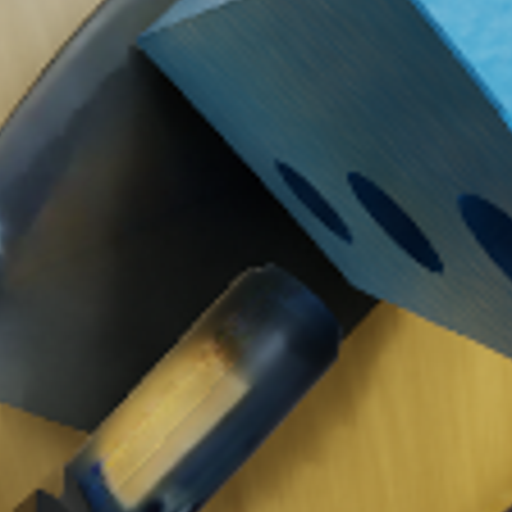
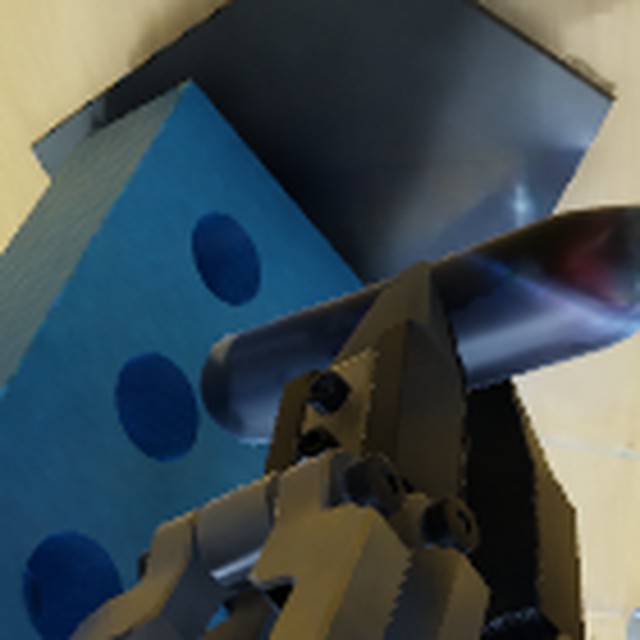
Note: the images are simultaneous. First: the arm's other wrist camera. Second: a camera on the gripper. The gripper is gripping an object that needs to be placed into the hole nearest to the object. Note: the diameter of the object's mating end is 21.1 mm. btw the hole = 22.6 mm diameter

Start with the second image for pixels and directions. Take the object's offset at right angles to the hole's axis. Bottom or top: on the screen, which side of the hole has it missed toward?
bottom

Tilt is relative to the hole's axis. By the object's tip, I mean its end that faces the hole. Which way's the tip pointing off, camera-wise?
Away from the camera.

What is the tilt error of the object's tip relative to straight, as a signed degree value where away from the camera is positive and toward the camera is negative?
+6°
